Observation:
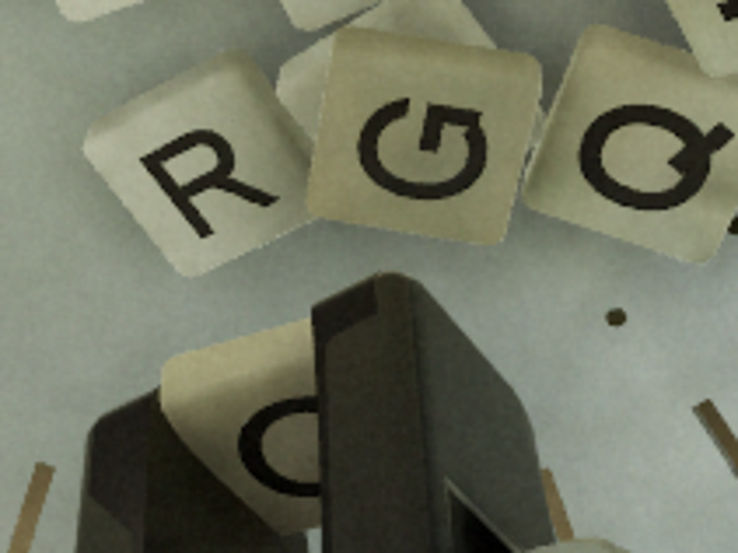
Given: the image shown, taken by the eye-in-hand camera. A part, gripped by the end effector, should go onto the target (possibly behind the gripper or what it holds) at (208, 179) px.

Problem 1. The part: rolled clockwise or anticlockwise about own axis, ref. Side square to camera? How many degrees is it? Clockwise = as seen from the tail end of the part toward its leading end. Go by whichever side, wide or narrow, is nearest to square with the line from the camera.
anticlockwise, 19°
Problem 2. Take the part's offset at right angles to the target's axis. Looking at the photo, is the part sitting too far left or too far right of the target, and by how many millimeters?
Too far right, 12.5 mm
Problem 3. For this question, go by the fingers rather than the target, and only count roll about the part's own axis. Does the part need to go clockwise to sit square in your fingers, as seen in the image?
No
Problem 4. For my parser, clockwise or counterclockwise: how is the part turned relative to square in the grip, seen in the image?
clockwise
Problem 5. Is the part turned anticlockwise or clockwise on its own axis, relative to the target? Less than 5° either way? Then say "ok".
clockwise
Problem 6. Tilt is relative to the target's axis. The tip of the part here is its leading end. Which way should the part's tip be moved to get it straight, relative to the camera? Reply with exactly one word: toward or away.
away
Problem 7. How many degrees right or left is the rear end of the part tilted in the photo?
7° right.
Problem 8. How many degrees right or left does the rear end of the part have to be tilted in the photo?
7° left.
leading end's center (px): [310, 404]
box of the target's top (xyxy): [73, 62, 343, 286]
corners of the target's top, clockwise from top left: [73, 147], [235, 62], [343, 211], [184, 286]
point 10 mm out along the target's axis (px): [193, 239]
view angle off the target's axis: 34°
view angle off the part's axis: 47°
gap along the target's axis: 28.8 mm
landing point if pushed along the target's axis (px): [335, 202]
